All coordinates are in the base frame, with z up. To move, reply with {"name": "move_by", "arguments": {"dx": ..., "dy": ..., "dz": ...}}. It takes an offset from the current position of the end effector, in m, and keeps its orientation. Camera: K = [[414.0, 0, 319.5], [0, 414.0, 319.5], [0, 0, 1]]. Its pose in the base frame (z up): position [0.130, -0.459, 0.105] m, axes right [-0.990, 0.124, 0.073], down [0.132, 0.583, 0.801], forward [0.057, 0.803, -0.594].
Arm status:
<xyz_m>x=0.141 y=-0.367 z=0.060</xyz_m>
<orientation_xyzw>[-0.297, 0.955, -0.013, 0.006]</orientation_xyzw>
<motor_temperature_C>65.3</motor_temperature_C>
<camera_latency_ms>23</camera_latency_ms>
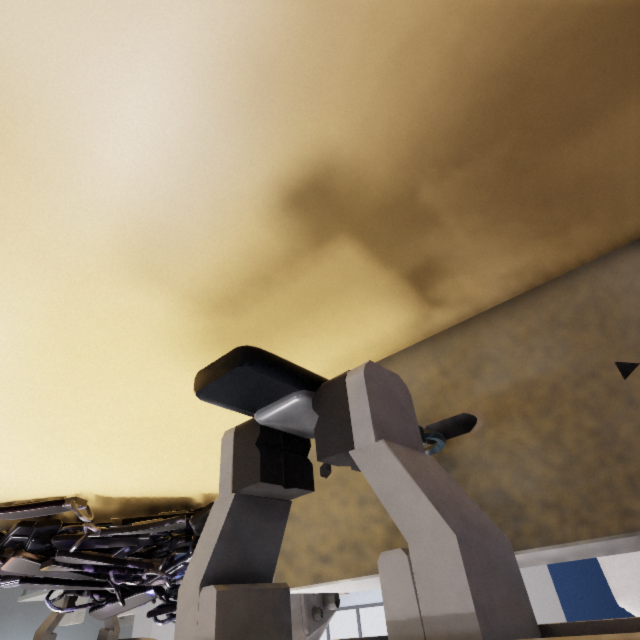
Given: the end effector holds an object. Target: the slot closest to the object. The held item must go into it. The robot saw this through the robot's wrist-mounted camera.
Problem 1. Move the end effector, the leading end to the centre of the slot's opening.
{"name": "move_by", "arguments": {"dx": -0.007, "dy": -0.002, "dz": -0.007}}
